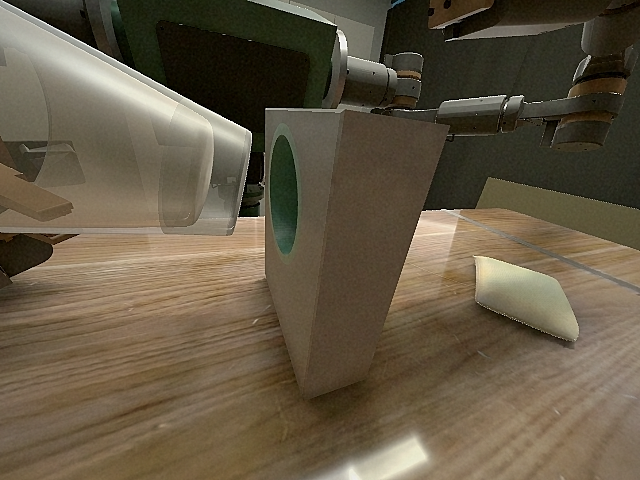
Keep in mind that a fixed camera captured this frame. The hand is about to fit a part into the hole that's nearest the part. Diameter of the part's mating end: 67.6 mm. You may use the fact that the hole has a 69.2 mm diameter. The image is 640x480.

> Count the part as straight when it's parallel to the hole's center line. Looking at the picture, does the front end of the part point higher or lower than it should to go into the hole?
lower
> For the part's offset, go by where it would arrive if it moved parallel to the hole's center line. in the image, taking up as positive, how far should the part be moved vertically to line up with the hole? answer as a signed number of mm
-6.9 mm
